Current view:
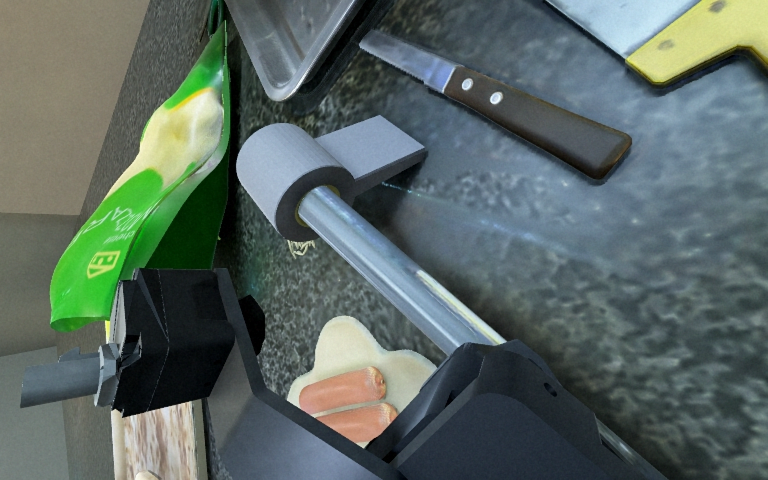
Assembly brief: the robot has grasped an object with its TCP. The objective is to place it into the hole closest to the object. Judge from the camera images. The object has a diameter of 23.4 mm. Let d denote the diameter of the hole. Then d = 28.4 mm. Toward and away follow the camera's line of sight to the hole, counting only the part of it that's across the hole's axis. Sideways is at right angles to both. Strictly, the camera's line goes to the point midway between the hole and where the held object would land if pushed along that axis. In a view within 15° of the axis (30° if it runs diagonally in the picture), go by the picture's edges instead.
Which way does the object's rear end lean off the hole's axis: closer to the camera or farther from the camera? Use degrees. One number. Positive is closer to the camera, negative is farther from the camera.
-10
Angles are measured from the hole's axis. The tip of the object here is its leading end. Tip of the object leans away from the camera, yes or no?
No
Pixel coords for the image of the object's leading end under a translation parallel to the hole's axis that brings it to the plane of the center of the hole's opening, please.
(311, 199)
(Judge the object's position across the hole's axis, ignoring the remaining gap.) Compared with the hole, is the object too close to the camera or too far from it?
Too close
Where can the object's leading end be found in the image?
(314, 202)
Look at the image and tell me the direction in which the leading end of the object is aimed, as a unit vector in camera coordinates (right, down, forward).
[-0.72, -0.62, 0.30]
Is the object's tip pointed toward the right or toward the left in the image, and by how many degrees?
Toward the left, 5°
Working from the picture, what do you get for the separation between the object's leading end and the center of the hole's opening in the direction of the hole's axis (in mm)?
3.2
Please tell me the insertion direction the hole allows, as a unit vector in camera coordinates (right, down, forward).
[-0.62, -0.62, 0.47]
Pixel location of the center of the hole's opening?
(318, 206)
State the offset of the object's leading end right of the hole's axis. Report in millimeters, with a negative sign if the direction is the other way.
-0.2
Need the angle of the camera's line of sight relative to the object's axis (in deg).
59
